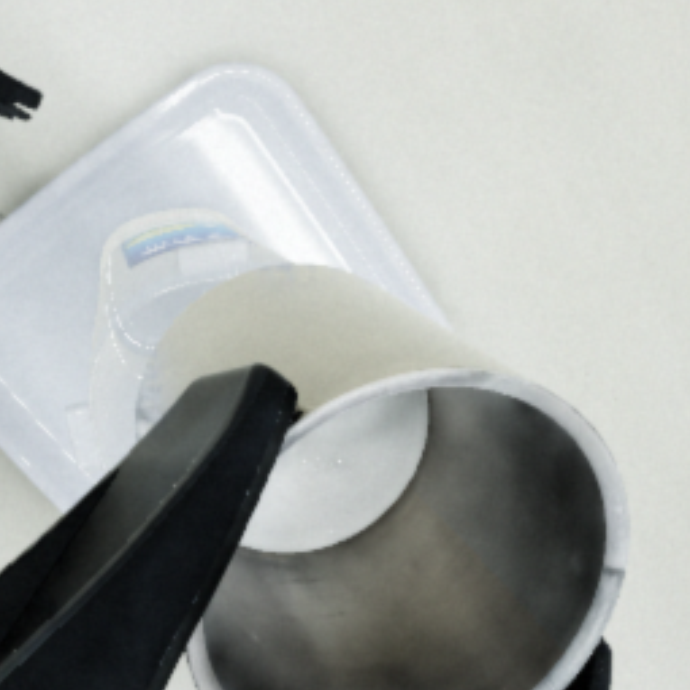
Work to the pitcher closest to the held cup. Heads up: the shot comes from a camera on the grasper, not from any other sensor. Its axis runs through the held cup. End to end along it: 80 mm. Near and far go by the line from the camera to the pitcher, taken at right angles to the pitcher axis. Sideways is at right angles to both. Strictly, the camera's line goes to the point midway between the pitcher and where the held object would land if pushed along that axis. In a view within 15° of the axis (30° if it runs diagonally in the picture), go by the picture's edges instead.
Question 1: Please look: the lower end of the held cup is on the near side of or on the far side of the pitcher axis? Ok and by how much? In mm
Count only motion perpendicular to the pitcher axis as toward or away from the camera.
near side, 6.9 mm
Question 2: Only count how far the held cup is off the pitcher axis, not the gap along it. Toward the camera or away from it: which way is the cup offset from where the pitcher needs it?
Toward
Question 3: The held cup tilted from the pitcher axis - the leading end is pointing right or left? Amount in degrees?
left, 1°
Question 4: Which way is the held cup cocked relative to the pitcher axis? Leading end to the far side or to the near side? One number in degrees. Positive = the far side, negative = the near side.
0
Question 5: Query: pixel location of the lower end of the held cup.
(291, 417)
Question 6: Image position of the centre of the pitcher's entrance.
(244, 417)
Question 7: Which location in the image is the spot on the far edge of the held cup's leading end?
(356, 532)
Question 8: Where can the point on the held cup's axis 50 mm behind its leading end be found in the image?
(361, 513)
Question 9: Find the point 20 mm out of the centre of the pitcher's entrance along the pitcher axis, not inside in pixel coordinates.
(259, 447)
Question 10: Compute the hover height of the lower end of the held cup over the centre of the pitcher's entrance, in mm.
29.4 mm
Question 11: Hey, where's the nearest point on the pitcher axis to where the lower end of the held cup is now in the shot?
(267, 463)
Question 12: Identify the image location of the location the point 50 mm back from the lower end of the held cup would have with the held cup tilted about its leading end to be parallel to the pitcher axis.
(356, 517)
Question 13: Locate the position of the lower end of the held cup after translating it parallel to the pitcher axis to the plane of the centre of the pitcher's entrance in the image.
(265, 376)
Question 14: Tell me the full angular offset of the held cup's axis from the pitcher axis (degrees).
1°
